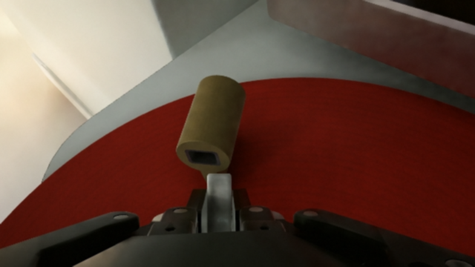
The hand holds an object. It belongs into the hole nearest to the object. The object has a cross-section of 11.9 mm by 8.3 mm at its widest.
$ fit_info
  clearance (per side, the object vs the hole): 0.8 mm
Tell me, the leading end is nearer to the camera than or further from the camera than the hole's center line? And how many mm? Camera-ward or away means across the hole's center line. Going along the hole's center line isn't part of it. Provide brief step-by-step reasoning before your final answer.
Leading end at (219, 175), hole at (202, 157)
Gap along the axis ≈ 3.3 mm
Pushed straight in, it lands at (220, 170)
Its miss has a component of 7.5 px further from the camera
Scale that way ≈ 1.0 px/mm
Offset = 7.5 / 1.0 = 7.5 mm
=> 7.5 mm further
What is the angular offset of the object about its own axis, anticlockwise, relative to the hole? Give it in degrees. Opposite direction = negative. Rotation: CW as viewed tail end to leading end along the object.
-11
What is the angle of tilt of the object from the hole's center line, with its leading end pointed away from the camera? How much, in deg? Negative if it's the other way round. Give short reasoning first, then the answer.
Leading end at (219, 175)
20 mm back along its center line: (219, 214)
If it were straight, that would be at (209, 212)
The difference has a component of 1.3 px further from the camera
At about 0.84 px/mm, that's 1.3 / 0.84 = 1.5 mm
Its tail end leans asin(1.5 / 20) = 4° that way, so its leading end points nearer to the camera
=> -4
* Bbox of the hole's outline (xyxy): [187, 150, 217, 164]
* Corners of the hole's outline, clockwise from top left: (187, 150), (214, 153), (217, 164), (192, 162)
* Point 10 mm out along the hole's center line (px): (197, 175)
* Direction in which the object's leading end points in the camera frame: [-0.03, -0.87, 0.49]
